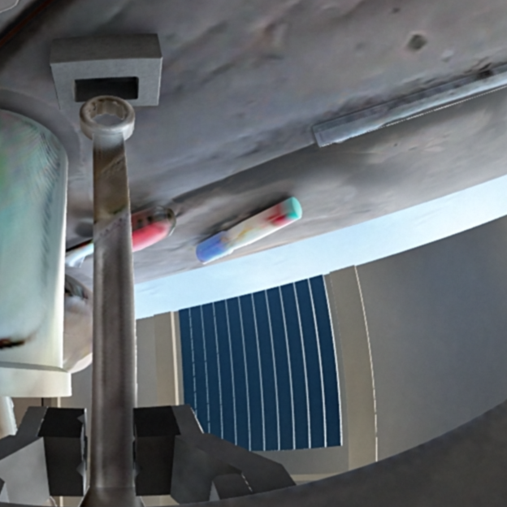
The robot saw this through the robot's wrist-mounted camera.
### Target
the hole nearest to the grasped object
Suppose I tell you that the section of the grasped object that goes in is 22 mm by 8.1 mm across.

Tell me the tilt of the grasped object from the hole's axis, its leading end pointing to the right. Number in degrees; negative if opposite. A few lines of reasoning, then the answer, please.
Leading end at [105, 102]
50 mm back along its center line: [106, 197]
If it were straight, that would be at [108, 204]
The difference has a component of 1.9 px to the left
At about 2.91 px/mm, that's 1.9 / 2.91 = 0.7 mm
Its back end leans asin(0.7 / 50) = 1° that way, so its leading end points to the right
Final answer: +1

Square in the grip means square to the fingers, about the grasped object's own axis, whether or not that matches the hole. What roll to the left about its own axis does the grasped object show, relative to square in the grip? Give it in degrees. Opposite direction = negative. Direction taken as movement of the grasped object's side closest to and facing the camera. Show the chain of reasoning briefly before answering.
Across its leading end, its midline runs from [92, 102] to [118, 102]
Square in the fingers, that would run from [92, 102] to [118, 101]
So it's rolled about 1° to the right
Final answer: -1

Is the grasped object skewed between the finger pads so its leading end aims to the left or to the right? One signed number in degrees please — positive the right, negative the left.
0

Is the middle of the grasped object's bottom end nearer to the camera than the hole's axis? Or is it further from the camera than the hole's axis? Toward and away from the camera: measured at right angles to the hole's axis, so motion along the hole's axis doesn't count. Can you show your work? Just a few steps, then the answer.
Leading end at [105, 102], hole at [105, 89]
Gap along the axis ≈ 1.7 mm
Pushed straight in, it lands at [105, 99]
Its miss has a component of 9.8 px further from the camera
Scale that way ≈ 1.66 px/mm
Offset = 9.8 / 1.66 = 5.9 mm
Final answer: further

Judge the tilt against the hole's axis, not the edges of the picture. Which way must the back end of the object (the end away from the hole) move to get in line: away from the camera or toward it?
Away from the camera

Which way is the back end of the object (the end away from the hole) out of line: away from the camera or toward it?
Toward it

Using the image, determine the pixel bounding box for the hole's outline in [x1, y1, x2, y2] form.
[70, 76, 139, 102]

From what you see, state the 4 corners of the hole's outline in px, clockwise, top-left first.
[70, 79], [139, 76], [138, 99], [74, 102]

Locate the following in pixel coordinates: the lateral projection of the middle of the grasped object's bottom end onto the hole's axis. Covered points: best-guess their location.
[105, 92]
